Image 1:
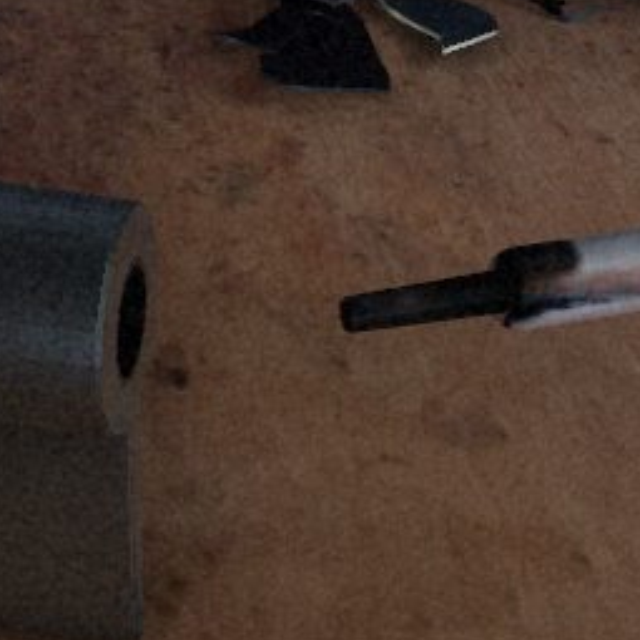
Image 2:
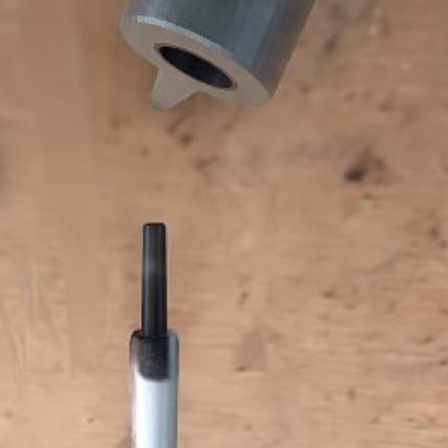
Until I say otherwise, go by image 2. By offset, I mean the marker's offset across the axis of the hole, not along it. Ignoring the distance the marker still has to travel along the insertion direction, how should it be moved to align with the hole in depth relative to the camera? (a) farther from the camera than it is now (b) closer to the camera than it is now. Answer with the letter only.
a
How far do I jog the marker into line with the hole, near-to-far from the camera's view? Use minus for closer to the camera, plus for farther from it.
+2.9 mm
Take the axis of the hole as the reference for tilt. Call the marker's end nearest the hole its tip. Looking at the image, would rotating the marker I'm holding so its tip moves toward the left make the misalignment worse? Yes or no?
Yes
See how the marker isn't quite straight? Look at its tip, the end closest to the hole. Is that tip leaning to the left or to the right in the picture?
Left
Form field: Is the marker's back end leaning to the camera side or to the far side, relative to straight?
The back end leans 2.7° to the camera side.
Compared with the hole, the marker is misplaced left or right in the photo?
Right
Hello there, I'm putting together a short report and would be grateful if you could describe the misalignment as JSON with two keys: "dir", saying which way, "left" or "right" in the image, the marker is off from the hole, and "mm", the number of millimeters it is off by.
{"dir": "right", "mm": 2.6}
